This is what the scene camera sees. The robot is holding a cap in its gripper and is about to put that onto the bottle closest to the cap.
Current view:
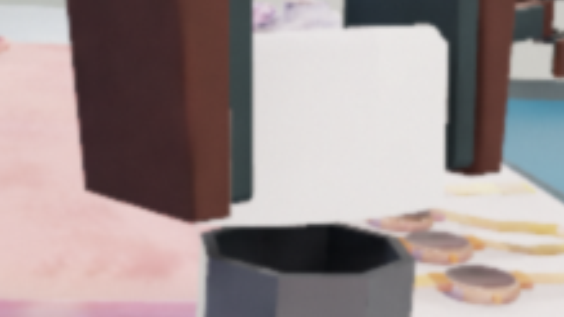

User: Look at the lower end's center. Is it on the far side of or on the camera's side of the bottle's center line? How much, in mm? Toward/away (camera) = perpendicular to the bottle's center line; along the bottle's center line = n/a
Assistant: far side, 3.1 mm

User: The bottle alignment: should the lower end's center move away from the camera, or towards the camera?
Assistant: towards

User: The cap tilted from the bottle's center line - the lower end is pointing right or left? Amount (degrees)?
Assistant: right, 8 deg

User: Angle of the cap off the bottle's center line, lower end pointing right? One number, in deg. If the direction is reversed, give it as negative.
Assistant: 8

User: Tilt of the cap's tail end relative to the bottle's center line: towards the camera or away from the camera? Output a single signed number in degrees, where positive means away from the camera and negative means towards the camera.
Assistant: 8
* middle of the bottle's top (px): (306, 246)
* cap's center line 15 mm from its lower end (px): (306, 69)
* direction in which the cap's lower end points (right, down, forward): [0.06, 0.99, 0.11]
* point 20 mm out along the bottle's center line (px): (319, 60)
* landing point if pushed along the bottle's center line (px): (313, 239)
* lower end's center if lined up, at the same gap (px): (308, 215)
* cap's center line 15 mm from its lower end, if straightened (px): (325, 70)
